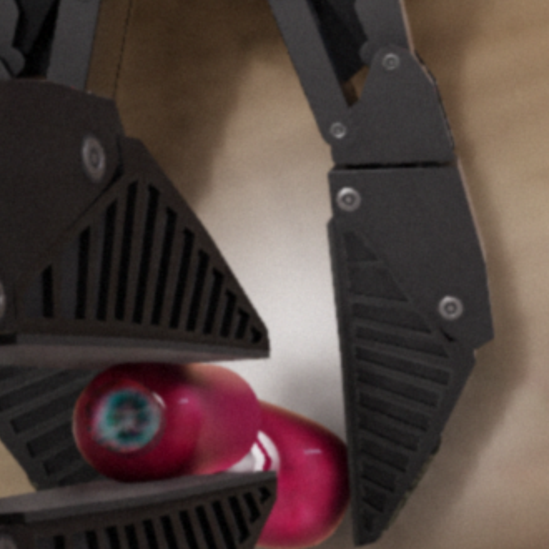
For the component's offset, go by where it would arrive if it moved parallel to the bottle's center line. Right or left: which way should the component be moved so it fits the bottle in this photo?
left
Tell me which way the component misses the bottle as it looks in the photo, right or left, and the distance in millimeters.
Right, 2.1 millimeters
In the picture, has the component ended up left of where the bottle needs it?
No
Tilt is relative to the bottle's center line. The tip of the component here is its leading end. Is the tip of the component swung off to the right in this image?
Yes.
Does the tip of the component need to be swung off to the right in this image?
No.
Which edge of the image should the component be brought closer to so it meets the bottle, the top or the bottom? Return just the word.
bottom
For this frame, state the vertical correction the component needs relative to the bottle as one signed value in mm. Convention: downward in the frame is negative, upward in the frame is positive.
-6.3 mm
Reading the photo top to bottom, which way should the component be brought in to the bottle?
Toward the bottom
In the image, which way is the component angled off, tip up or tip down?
Tip up
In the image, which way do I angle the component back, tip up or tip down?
Tip down
